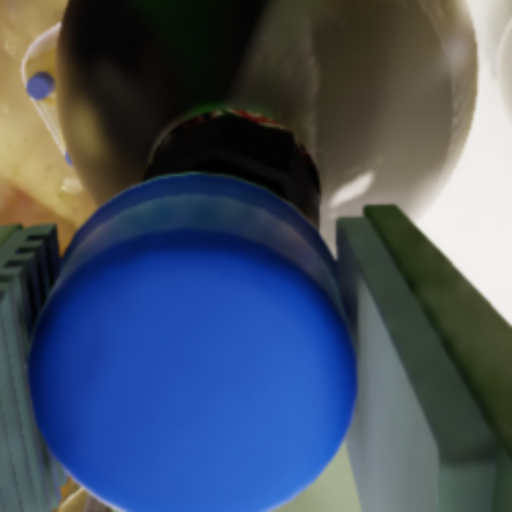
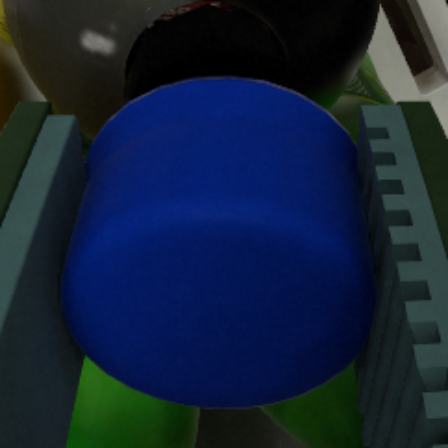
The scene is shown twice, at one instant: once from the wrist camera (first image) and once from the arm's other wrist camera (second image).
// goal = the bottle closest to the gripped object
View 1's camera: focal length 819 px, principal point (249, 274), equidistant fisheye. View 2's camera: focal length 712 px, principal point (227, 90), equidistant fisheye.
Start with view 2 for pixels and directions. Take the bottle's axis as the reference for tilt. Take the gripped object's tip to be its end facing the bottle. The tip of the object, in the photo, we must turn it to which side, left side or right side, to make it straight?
left
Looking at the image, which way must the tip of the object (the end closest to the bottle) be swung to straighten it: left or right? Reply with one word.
left
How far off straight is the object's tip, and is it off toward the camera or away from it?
8°, toward the camera
